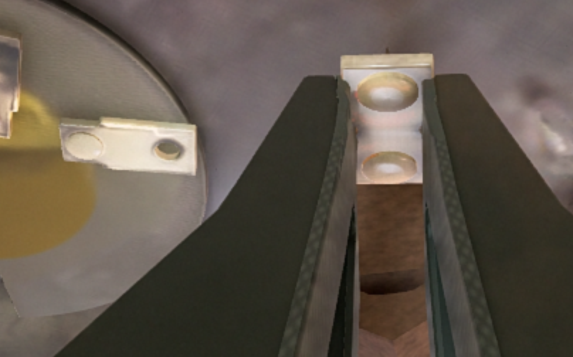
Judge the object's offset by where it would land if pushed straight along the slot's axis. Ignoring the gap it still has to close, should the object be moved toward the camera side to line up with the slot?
No

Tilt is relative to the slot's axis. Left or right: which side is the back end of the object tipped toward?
Right

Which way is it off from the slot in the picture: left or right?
Right

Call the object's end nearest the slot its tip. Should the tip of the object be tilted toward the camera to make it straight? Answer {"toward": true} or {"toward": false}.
{"toward": true}

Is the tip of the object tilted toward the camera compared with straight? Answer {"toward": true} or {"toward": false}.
{"toward": false}

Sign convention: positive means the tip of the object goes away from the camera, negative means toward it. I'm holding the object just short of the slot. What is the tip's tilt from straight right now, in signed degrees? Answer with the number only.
13
